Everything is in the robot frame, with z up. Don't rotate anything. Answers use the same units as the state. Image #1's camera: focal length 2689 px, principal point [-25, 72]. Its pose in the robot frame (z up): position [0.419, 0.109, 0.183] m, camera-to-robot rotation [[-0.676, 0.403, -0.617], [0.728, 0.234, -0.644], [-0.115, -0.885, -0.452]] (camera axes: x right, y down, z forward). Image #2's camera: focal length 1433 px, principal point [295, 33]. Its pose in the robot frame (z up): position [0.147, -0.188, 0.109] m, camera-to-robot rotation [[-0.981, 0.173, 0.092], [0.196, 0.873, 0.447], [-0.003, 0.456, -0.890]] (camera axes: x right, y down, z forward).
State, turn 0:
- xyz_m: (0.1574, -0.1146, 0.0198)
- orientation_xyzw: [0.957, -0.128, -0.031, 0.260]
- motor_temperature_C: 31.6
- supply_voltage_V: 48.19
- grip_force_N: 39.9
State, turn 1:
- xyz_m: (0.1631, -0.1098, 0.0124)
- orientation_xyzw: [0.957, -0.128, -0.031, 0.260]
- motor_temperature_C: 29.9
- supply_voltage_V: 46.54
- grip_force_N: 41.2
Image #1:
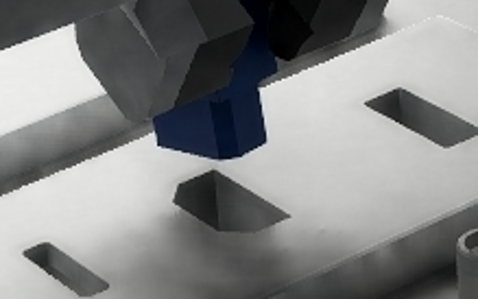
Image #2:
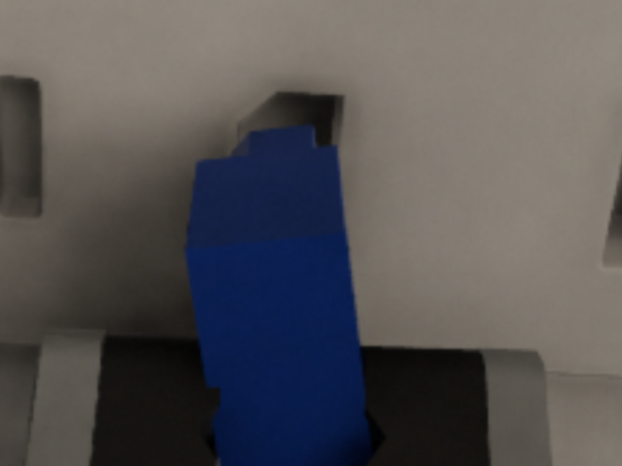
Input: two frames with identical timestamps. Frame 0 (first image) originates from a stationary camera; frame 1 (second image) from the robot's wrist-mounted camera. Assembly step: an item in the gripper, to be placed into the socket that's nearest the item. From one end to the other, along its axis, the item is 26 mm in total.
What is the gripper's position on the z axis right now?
0.0124

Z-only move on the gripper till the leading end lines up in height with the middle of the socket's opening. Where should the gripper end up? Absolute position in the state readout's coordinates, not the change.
(0.1631, -0.1098, 0.0030)

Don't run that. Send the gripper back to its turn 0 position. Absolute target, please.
(0.1574, -0.1146, 0.0198)
